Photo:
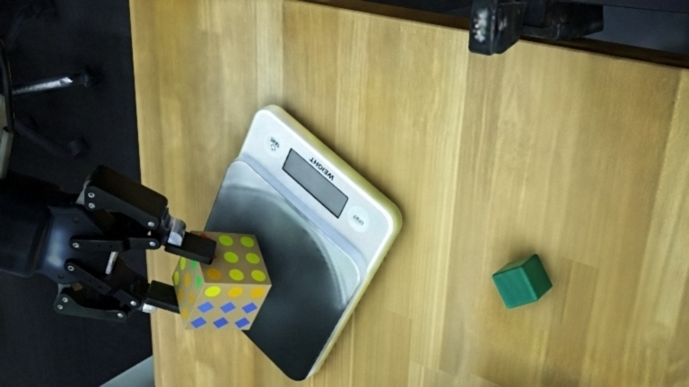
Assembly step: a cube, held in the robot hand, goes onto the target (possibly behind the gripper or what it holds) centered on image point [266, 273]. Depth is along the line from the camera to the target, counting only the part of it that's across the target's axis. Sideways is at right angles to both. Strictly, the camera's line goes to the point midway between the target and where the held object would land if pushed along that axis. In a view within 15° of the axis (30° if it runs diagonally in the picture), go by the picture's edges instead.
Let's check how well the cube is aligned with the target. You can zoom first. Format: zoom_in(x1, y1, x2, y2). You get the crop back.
zoom_in(80, 57, 410, 387)
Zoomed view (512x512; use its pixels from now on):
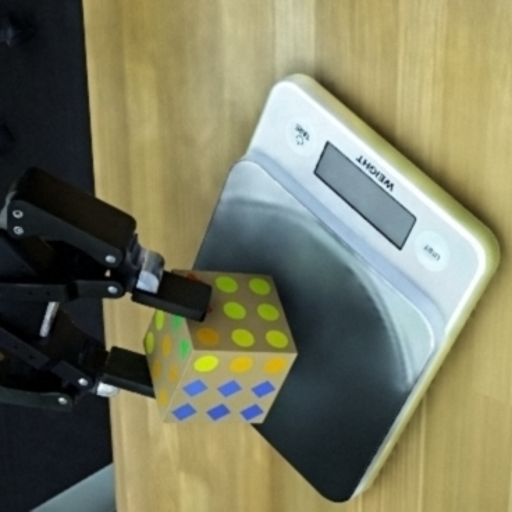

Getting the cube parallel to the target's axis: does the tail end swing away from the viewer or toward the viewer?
toward

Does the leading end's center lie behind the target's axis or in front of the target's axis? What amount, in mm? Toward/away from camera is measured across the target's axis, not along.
1 mm behind

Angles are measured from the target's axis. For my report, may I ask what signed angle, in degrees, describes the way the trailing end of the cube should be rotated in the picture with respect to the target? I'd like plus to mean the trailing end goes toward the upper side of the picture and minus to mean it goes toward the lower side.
-28°

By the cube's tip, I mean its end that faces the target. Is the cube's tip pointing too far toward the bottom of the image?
Yes
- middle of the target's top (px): (290, 336)
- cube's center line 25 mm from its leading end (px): (223, 347)
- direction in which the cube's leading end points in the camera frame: [0.87, 0.08, 0.49]
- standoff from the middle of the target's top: 17 mm
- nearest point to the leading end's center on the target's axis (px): (268, 348)
